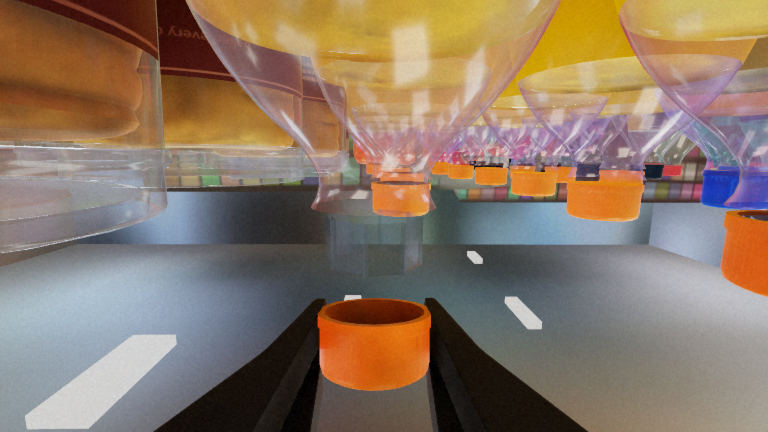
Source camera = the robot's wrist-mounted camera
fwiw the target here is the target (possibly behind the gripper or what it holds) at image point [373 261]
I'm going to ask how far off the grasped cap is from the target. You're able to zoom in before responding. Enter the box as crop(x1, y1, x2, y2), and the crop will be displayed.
crop(300, 220, 480, 400)
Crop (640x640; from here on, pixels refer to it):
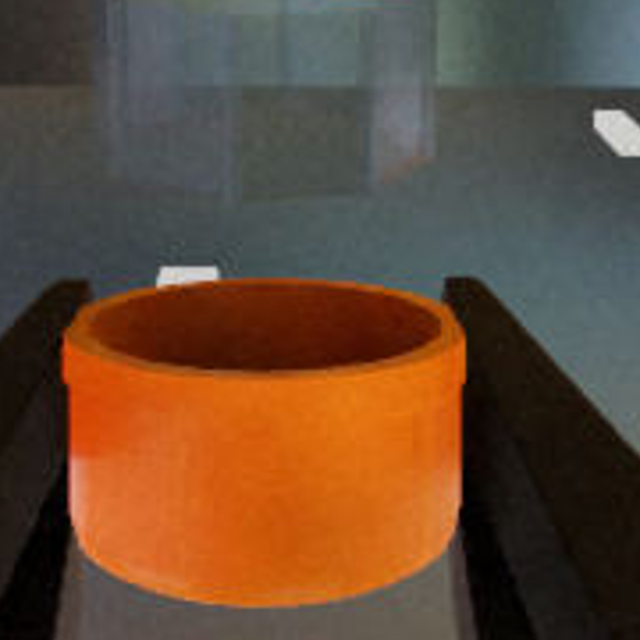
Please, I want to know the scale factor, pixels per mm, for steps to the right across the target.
13.0
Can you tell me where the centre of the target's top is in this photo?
(261, 148)
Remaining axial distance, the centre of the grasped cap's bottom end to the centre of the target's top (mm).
14.0 mm
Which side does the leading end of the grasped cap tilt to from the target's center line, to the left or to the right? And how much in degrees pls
0°
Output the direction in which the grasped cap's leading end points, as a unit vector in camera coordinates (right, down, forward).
[0.00, -1.00, 0.01]
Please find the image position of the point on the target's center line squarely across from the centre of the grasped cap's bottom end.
(261, 321)
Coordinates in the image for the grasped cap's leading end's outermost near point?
(266, 380)
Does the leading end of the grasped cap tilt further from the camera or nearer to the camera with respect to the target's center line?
Further
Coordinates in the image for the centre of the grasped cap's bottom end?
(266, 321)
